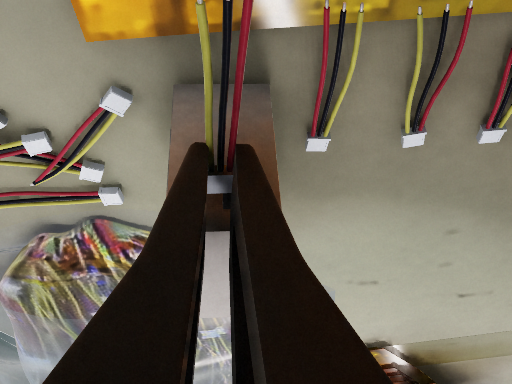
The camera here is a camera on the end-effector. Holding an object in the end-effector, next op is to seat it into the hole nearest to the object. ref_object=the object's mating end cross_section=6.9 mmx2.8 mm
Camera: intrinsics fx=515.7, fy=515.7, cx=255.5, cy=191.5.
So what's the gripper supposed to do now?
Swing the object's tail end 4° to the left, pivoting on its leading end. Twist it 4° clockwise, as seen from its tail end. Move the object 5 mm to the right and 1 mm further from the camera. Then guide it straight in.

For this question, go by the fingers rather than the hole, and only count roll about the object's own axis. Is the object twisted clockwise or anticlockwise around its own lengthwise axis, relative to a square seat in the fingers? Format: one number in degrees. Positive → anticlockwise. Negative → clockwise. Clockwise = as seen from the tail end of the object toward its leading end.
5

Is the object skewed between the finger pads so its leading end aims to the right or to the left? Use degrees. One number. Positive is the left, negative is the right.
0

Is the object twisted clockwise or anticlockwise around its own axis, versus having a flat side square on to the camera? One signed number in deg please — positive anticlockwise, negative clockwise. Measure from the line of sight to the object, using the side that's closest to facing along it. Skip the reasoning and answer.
8
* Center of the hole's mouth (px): [242, 200]
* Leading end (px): [219, 189]
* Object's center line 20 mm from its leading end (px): [224, 121]
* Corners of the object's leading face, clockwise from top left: [203, 184], [233, 183], [234, 194], [204, 195]
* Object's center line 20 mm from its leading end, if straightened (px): [216, 121]
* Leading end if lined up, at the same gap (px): [242, 183]
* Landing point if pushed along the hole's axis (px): [219, 205]
